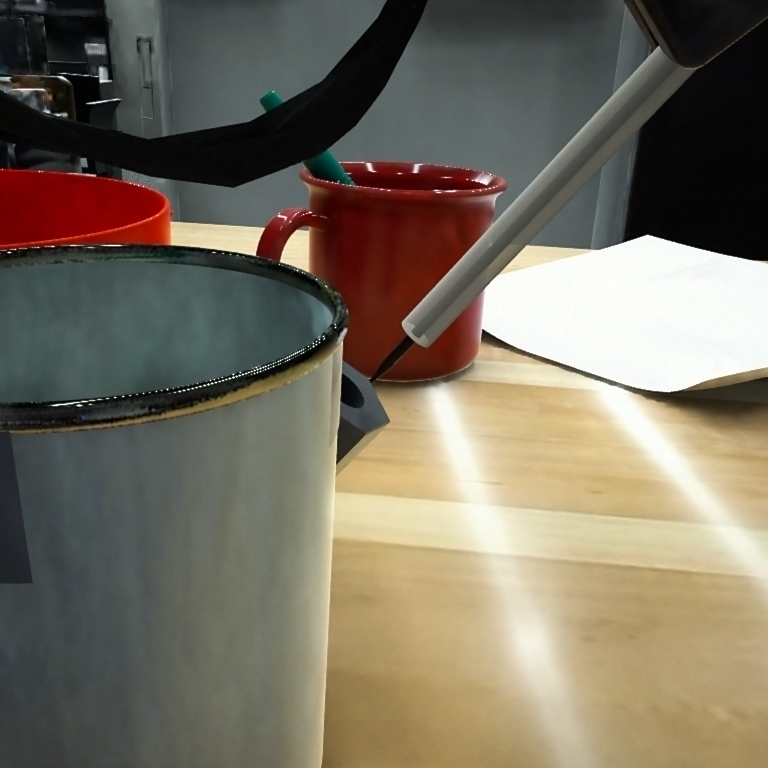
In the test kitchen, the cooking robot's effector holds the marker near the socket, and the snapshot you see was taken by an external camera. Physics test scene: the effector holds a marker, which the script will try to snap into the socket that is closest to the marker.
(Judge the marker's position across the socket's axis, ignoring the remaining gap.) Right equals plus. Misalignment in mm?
3.6 mm
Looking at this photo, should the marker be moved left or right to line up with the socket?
It should be moved left.
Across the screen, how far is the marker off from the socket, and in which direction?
3.6 mm to the right
